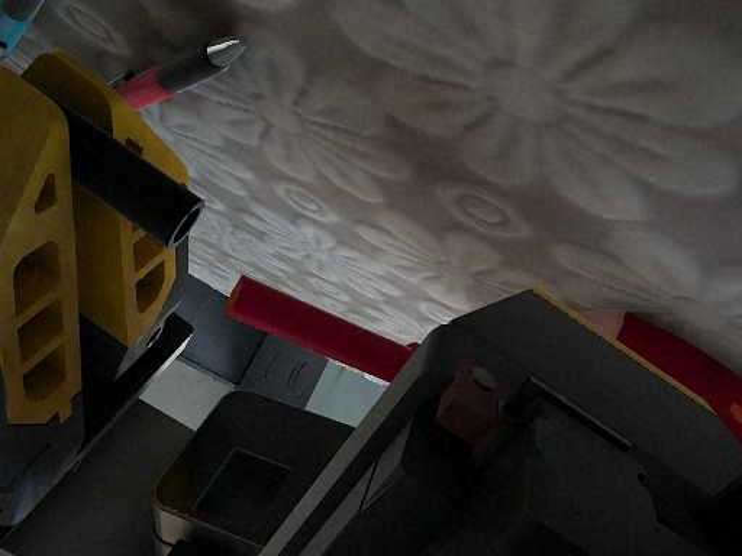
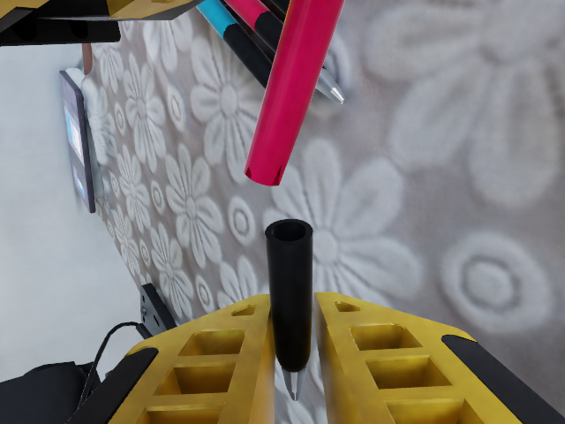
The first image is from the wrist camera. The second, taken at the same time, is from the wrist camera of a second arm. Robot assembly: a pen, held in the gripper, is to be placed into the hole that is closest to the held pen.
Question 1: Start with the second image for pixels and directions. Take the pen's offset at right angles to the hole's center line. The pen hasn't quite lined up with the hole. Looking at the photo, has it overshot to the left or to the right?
It has overshot to the left.

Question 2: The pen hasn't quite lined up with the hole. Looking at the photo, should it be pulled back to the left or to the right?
It should be pulled back to the right.

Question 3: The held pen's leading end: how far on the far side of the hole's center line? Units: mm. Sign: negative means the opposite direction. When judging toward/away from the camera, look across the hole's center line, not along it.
-3

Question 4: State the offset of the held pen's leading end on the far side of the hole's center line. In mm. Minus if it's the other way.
-3

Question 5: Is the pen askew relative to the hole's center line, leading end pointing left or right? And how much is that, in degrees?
Left, 19 degrees

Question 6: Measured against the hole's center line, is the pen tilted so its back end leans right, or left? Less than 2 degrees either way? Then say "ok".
Right
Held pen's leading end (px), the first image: (234, 294)
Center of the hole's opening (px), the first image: (186, 225)
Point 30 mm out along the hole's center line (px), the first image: (326, 324)
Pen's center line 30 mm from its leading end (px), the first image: (381, 357)
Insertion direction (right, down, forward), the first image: [-0.81, -0.58, -0.05]
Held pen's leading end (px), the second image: (263, 175)
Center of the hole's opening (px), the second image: (289, 231)
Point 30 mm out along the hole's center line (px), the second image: (284, 80)
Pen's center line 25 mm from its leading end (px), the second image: (308, 31)
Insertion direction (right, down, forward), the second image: [0.04, 0.88, 0.48]
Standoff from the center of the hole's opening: 14 mm
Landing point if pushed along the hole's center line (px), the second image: (267, 239)
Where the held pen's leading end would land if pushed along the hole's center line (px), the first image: (167, 247)
